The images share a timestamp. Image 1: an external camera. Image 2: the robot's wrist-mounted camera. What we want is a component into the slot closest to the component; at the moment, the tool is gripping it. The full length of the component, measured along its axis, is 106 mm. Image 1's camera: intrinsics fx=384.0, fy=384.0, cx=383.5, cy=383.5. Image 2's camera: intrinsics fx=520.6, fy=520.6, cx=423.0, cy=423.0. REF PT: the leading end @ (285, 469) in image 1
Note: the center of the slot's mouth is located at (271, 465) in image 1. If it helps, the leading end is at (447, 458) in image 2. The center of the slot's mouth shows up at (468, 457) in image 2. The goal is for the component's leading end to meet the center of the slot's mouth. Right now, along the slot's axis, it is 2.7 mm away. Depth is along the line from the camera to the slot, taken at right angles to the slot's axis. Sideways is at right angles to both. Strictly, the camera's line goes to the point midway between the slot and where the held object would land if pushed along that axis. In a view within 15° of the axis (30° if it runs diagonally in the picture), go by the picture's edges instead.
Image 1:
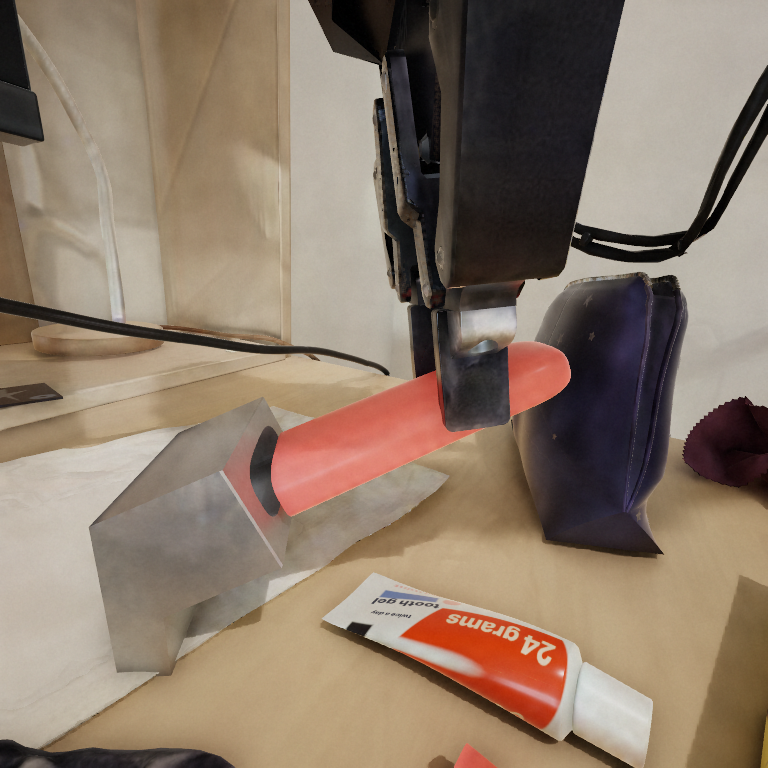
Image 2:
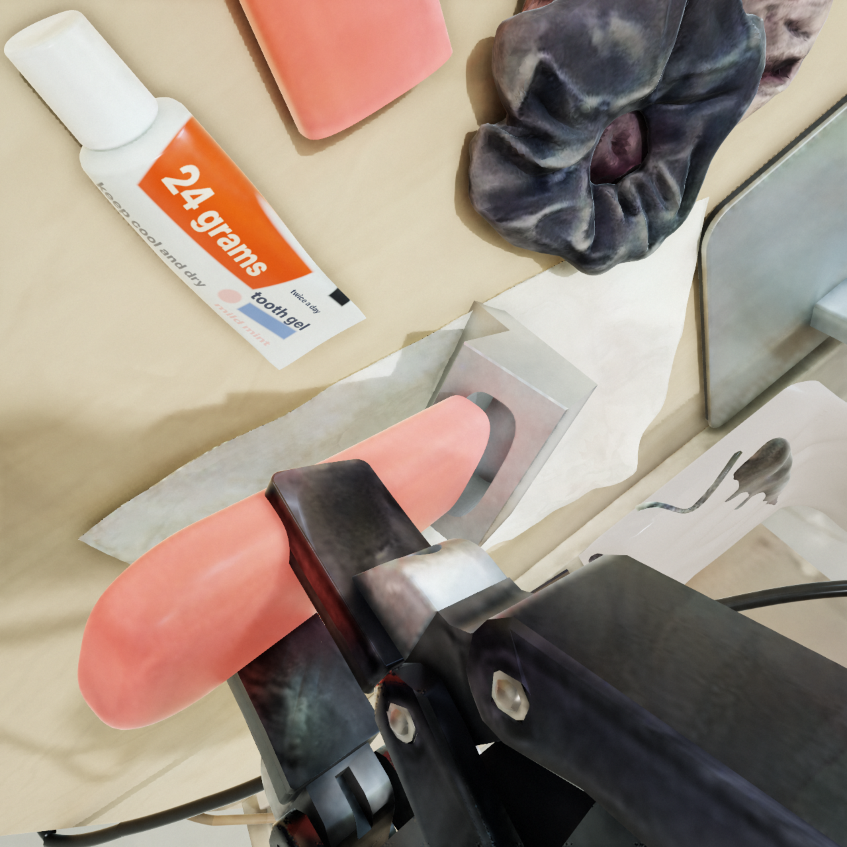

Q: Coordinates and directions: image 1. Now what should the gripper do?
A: Move the component 3.4 mm toward the top of the picture and 4.8 mm nearer to the camera. Then slide it straight in.
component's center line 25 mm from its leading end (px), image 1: (348, 442)
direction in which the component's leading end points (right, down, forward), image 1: [-0.92, 0.40, 0.01]
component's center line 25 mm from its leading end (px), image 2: (405, 485)
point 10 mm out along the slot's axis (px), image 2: (453, 467)
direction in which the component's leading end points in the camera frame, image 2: [0.49, -0.24, 0.84]
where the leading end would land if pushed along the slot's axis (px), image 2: (450, 455)
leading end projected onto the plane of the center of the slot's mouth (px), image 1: (279, 472)
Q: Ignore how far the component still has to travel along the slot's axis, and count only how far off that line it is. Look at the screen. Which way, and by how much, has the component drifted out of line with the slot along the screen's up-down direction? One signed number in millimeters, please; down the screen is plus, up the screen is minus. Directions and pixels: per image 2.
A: -3.5 mm
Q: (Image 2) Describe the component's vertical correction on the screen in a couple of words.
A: Move it down
